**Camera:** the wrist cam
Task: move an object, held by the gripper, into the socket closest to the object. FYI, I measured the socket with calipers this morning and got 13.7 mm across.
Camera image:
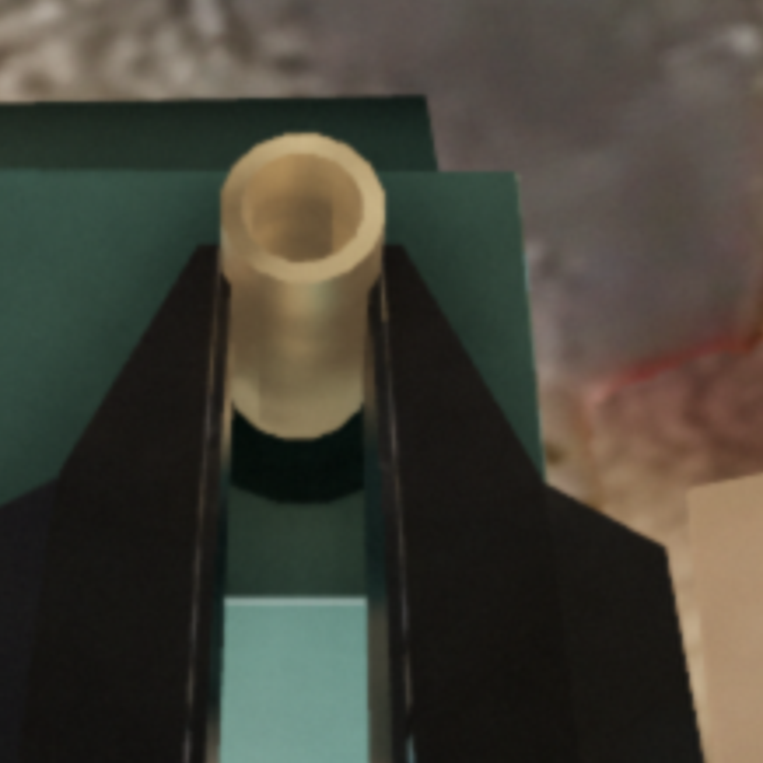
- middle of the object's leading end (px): [297, 370]
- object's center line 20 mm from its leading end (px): [302, 213]
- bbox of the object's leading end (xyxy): [225, 303, 370, 438]
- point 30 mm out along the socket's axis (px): [321, 78]
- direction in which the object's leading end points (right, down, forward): [0.00, 0.54, 0.84]
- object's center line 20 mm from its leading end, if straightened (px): [311, 163]
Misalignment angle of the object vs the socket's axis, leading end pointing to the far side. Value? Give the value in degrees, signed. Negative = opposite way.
9
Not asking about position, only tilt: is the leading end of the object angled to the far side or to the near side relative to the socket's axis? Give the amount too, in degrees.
far side, 9°
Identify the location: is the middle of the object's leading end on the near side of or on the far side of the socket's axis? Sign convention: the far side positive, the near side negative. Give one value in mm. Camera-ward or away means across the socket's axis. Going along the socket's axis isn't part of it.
0.1
